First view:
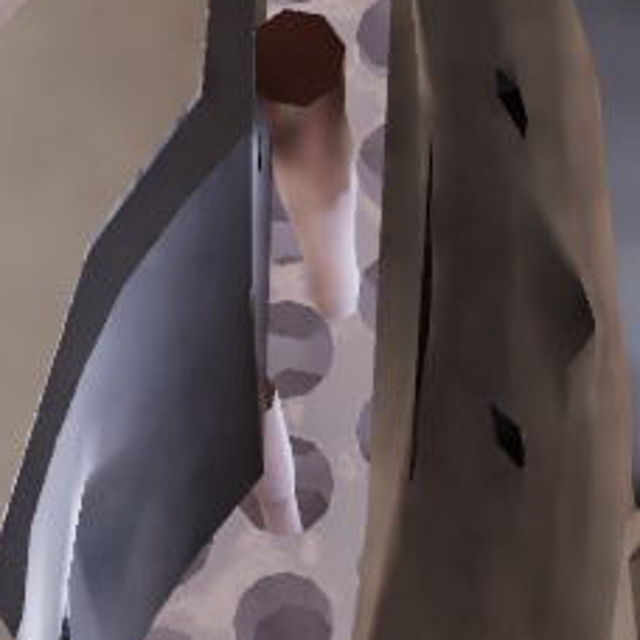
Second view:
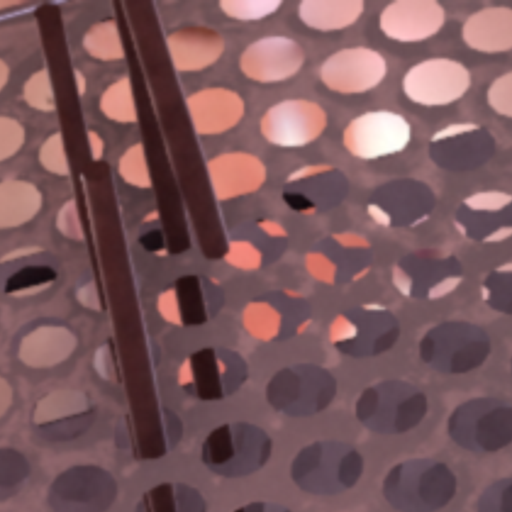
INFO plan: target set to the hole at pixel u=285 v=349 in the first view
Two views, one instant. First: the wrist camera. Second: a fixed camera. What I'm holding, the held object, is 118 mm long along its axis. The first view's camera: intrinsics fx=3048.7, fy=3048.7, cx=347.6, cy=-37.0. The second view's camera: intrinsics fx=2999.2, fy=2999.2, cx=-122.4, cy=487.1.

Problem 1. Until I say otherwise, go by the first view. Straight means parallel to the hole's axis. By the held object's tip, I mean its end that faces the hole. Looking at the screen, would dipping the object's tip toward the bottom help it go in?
Yes

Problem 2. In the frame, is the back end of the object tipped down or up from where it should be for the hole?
down

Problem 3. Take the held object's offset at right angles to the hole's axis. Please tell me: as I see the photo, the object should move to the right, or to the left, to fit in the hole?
To the left

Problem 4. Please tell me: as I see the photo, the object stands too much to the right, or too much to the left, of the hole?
Too much to the right

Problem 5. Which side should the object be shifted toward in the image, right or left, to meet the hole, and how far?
Left, 4 mm
